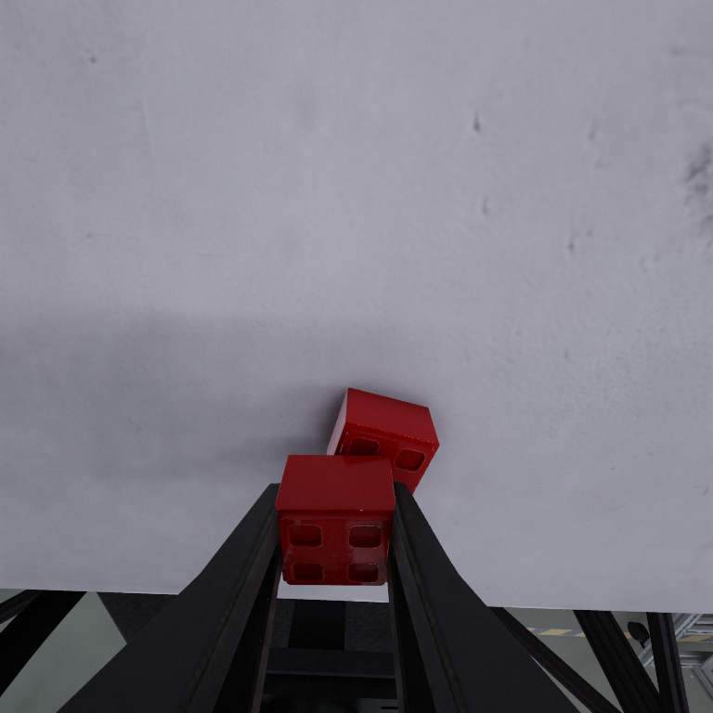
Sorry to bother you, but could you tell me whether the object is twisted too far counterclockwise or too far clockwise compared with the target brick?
Counterclockwise
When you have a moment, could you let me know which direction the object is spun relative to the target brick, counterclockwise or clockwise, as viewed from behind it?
Counterclockwise
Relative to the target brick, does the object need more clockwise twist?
Yes.
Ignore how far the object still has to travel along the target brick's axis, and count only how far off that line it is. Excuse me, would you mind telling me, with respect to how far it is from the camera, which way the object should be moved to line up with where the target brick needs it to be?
Nearer the camera
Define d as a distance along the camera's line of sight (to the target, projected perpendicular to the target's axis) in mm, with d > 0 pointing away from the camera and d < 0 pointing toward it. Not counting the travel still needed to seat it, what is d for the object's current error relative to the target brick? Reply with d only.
5.4
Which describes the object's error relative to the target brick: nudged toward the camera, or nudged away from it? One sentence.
It's nudged away from the camera.
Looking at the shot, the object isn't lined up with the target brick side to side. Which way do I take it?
Right
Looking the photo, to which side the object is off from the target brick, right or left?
Left
